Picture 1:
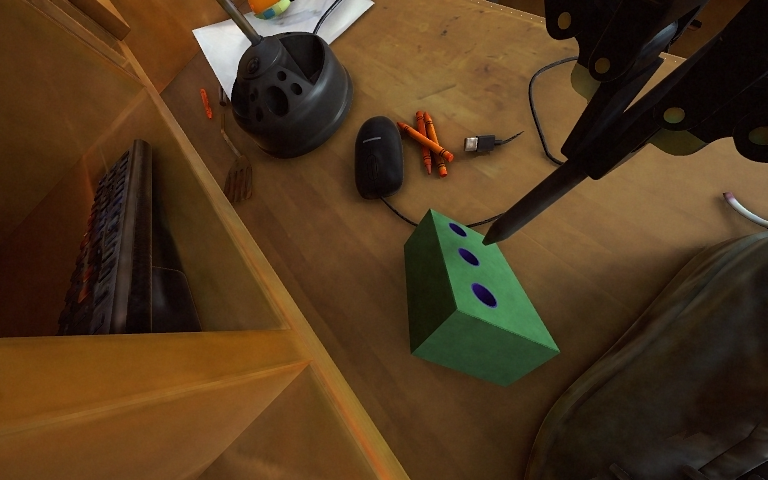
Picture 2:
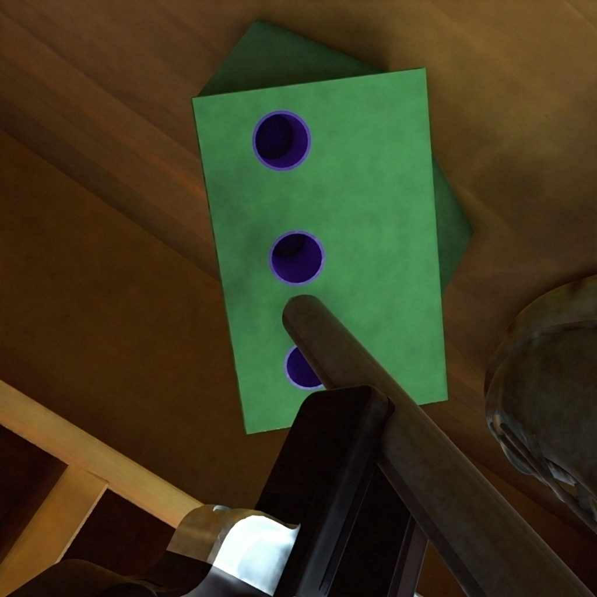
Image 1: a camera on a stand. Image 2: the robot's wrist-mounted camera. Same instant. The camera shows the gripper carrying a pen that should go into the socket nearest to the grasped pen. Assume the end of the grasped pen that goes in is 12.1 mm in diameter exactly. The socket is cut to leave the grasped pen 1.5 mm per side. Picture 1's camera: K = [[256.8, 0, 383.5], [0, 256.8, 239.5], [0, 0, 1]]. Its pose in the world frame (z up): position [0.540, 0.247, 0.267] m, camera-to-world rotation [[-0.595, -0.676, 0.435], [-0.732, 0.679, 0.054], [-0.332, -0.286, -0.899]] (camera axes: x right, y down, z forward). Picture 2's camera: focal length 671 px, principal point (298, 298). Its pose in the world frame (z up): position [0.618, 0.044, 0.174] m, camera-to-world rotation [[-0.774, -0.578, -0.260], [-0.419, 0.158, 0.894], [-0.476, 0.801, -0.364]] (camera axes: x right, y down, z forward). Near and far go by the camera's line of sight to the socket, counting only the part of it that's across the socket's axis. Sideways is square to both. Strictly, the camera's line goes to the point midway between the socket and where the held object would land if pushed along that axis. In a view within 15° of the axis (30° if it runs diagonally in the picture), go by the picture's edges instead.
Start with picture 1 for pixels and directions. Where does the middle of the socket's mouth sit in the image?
(468, 256)
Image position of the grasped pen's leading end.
(483, 244)
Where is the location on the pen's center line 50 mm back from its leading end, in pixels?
(560, 181)
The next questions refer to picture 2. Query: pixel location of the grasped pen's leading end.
(292, 301)
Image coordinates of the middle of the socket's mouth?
(296, 258)
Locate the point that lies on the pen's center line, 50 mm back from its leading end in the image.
(351, 375)
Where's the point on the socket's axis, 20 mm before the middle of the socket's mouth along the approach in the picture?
(305, 274)
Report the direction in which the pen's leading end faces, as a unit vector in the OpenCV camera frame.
[-0.26, -0.31, 0.92]
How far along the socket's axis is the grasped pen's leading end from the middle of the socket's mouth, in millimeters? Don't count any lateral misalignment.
15.9 mm
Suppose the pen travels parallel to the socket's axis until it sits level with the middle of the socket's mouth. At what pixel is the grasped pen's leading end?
(286, 287)
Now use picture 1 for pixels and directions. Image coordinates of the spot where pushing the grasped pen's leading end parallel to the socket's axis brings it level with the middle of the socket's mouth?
(466, 262)
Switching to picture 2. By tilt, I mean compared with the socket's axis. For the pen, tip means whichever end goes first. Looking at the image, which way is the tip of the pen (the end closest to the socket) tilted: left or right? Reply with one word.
left
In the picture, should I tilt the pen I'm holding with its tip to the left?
No
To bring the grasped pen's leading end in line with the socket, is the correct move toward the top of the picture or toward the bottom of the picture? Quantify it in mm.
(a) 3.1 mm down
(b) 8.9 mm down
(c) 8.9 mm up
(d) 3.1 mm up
c
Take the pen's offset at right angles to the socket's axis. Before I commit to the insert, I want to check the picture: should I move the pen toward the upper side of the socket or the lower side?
Move it toward the upper side in the picture.
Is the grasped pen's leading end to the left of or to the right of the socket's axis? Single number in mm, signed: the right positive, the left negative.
-3.1
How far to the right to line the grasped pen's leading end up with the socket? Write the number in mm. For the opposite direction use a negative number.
3.1
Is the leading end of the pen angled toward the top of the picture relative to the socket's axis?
yes
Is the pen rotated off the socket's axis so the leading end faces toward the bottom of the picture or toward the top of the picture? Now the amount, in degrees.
up, 3 degrees
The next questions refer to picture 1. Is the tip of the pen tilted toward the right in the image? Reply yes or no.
no
